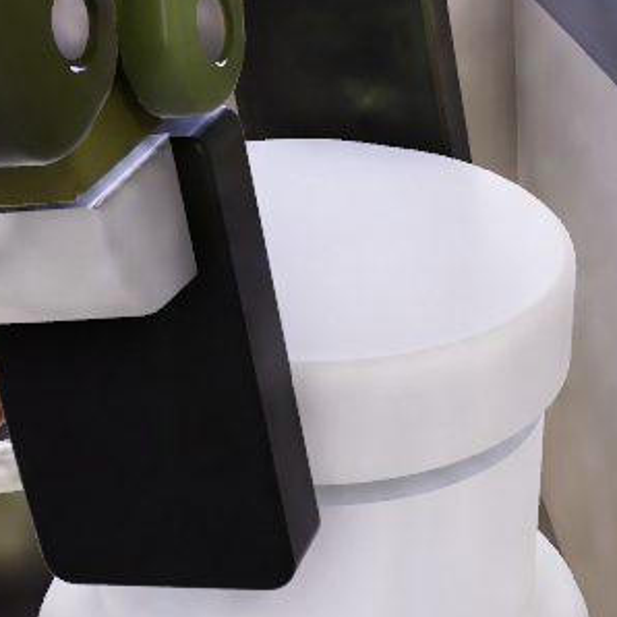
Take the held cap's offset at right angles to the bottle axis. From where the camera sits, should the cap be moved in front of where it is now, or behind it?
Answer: in front

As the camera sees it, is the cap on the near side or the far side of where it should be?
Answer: the far side

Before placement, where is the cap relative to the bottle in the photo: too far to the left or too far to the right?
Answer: It's too far to the left.

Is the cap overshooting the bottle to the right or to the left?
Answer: left
